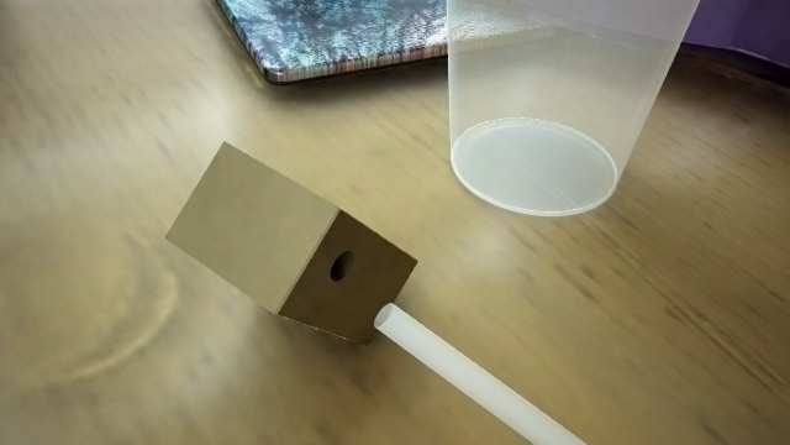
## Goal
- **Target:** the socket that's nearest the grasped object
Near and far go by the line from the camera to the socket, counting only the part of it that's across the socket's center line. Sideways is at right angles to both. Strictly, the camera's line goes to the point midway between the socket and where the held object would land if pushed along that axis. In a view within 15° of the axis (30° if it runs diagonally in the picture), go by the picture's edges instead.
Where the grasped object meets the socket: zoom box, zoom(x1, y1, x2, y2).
zoom(330, 200, 570, 440)
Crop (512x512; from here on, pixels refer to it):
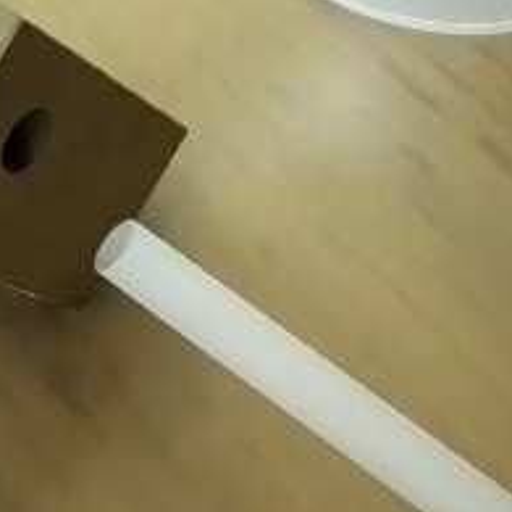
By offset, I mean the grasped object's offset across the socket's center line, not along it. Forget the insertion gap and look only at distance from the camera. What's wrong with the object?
Too far from the camera.
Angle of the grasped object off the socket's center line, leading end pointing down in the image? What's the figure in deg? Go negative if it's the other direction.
-3
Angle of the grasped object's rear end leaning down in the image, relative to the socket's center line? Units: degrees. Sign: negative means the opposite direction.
+3
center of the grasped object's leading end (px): [115, 245]
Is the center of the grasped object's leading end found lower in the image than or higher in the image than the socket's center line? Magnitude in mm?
lower, 4.4 mm
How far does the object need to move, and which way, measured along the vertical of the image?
4.4 mm toward the top
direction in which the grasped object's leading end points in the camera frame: [-0.76, -0.50, 0.43]
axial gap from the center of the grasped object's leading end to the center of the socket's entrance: 14.2 mm
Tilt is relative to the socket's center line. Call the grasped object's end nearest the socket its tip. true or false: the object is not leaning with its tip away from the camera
true
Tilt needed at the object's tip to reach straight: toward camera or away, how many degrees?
Away, 3°
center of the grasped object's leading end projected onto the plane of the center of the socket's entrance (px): [15, 181]
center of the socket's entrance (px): [27, 140]
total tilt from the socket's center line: 4 degrees
